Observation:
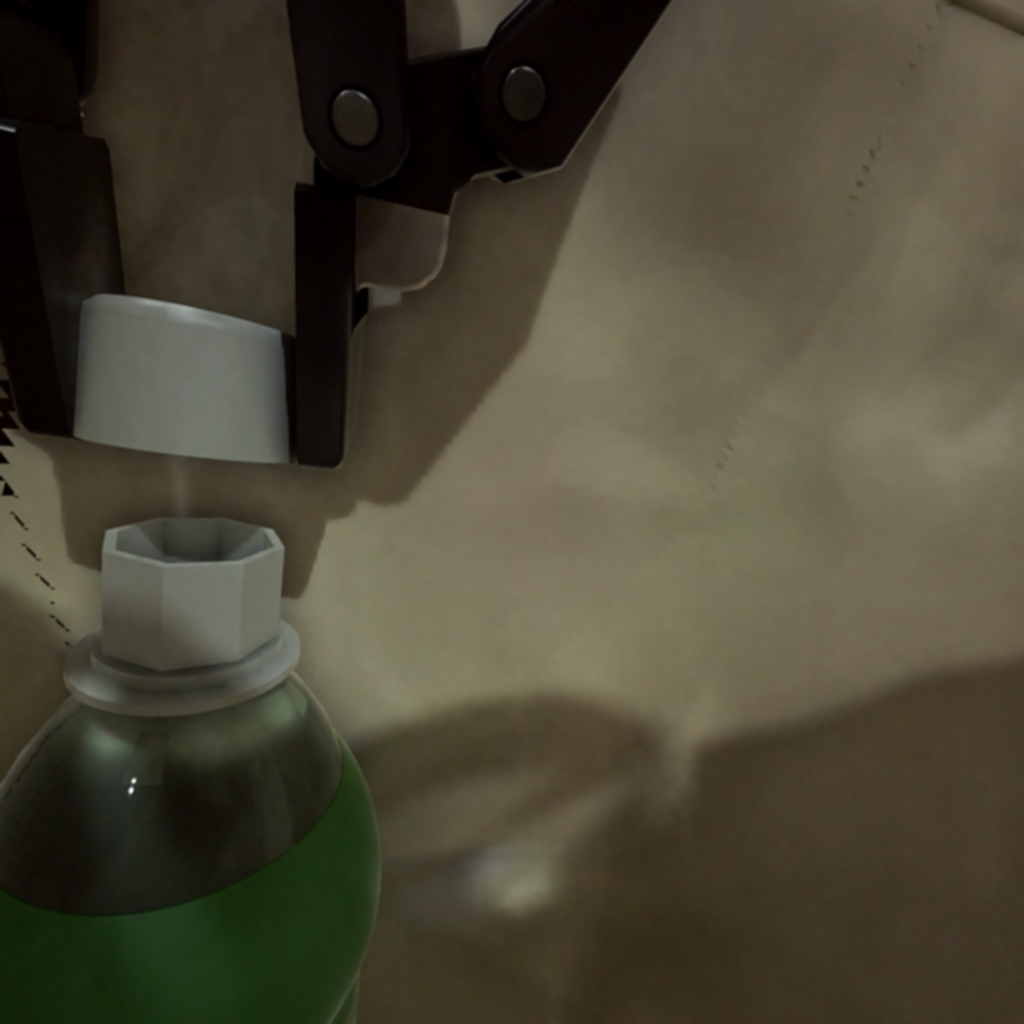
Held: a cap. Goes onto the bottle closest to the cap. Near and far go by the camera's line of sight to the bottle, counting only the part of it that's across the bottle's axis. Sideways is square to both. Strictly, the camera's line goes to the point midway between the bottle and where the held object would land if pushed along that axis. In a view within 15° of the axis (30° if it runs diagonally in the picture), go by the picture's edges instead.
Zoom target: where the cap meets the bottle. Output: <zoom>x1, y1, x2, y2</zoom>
<zoom>20, 240, 430, 650</zoom>
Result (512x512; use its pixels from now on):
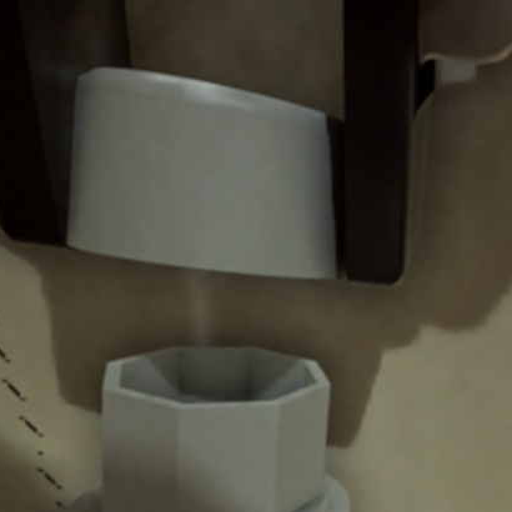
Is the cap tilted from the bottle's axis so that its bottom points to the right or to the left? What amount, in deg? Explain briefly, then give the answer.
Bottom at (222, 260)
10 mm back along its center line: (229, 179)
If it were straight, that would be at (225, 179)
The difference has a component of 3.1 px to the right
At about 9.54 px/mm, that's 3.1 / 9.54 = 0.3 mm
Its top leans asin(0.3 / 10) = 2° that way, so its bottom points to the left
Final answer: 2° left
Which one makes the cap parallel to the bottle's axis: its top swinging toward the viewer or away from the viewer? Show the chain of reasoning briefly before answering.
If it were straight, the cap would be seen about 80° from end-on
It's seen about 86° from end-on
Its top leans 86 - 80 = 6° away from the viewer, so its bottom points toward the viewer
Final answer: Toward
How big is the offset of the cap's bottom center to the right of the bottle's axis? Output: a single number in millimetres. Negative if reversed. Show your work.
Bottom at (222, 260), bottle at (223, 372)
Gap along the axis ≈ 12.9 mm
Pushed straight on, it lands at (217, 358)
Its miss has a component of 6.7 px to the left
Scale that way ≈ 9.22 px/mm
Offset = 6.7 / 9.22 = 0.7 mm
Final answer: -0.7
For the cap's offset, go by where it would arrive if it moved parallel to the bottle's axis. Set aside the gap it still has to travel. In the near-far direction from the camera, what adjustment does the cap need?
Move it nearer the camera.
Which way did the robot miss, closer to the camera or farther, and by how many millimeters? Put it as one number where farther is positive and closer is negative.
+5.7 mm
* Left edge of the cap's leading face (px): (68, 242)
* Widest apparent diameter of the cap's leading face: 285 px
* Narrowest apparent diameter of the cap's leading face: 19 px
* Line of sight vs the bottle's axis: 71°
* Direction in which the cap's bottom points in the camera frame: [-0.15, 0.98, 0.12]
